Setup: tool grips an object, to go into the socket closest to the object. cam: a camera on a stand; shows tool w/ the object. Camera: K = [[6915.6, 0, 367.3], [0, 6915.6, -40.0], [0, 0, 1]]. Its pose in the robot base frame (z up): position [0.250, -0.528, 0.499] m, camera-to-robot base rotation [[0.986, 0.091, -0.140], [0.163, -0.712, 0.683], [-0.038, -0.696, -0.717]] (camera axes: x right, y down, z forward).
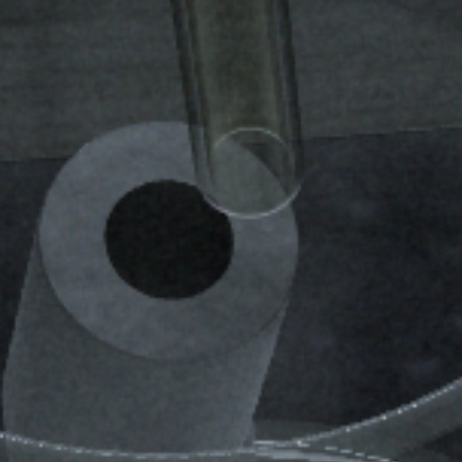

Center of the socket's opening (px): (169, 239)
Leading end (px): (250, 168)
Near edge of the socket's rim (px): (153, 297)
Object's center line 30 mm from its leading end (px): (232, 28)
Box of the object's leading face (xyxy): [194, 118, 305, 219]
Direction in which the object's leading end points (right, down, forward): [0.04, 0.44, 0.90]
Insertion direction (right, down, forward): [-0.13, 0.43, 0.89]
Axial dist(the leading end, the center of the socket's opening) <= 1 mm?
No
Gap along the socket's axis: 8.9 mm
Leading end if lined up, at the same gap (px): (179, 201)
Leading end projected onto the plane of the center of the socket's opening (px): (239, 207)
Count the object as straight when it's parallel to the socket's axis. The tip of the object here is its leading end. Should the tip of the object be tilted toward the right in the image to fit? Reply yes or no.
no
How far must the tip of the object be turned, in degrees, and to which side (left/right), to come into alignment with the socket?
9.4 degrees, left
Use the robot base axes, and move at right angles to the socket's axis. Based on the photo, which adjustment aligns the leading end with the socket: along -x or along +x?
-x
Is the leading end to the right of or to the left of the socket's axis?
Right
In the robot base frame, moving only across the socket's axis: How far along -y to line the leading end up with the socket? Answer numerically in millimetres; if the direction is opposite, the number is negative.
4.8
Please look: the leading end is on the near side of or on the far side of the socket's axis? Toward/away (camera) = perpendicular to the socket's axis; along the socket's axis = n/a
Far side
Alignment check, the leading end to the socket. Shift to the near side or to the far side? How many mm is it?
Near side, 5.1 mm
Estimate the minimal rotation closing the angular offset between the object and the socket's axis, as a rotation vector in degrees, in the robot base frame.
[-1, 9, 3]
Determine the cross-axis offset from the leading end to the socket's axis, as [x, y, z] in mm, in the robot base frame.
[-5.8, -4.8, -0.1]
